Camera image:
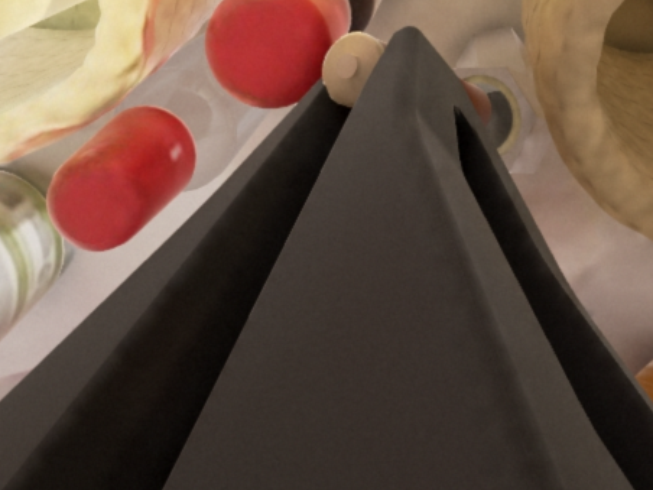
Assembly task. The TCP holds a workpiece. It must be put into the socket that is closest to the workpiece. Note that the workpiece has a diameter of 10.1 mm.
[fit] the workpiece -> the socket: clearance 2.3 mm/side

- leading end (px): (468, 110)
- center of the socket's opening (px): (479, 117)
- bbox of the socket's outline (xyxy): [448, 82, 513, 153]
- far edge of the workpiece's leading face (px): (445, 104)
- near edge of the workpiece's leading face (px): (492, 117)
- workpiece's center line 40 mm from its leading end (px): (363, 72)
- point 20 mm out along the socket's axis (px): (442, 107)
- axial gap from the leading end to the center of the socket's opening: 11.7 mm
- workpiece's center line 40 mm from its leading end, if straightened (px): (364, 81)
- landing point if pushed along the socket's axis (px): (487, 116)
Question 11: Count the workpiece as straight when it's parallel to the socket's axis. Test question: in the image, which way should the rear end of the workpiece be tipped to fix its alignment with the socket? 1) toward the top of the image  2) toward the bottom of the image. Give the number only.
2
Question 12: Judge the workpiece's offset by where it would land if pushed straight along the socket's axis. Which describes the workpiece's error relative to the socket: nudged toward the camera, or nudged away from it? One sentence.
It's nudged toward the camera.
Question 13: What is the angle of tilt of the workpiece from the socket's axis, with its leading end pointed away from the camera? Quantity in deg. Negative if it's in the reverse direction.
-1
